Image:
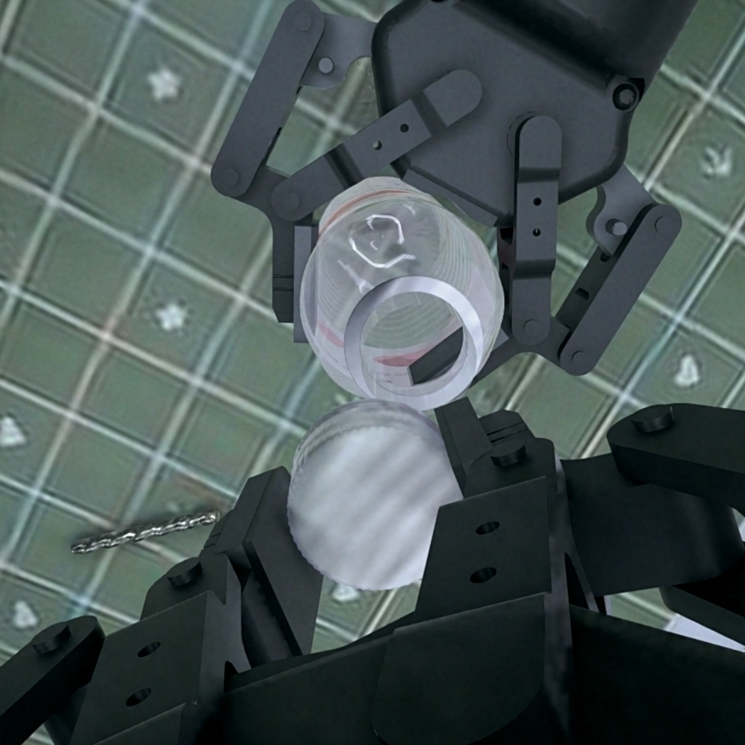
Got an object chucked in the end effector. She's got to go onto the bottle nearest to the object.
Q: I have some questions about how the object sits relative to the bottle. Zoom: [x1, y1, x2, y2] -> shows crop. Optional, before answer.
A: [70, 200, 480, 610]
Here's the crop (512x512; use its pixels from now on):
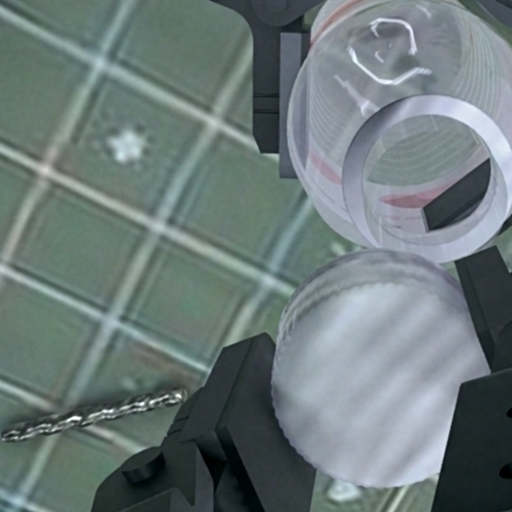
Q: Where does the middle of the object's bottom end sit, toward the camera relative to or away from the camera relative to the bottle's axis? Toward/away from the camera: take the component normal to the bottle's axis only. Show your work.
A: Leading end at (379, 344), bottle at (429, 181)
Gap along the axis ≈ 43.6 mm
Pushed straight on, it lands at (373, 253)
Its miss has a component of 60.7 px away from the camera
Scale that way ≈ 4.98 px/mm
Offset = 60.7 / 4.98 = 12.2 mm
Final answer: Away
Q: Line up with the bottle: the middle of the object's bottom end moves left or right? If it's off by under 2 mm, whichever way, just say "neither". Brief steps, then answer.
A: Leading end at (379, 344), bottle at (429, 181)
Gap along the axis ≈ 43.6 mm
Pushed straight on, it lands at (373, 253)
Its miss has a component of 67.4 px left
Scale that way ≈ 5.2 px/mm
Offset = 67.4 / 5.2 = 13.0 mm
Final answer: Right
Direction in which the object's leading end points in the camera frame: [-0.03, -0.28, 0.96]
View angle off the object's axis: 24°
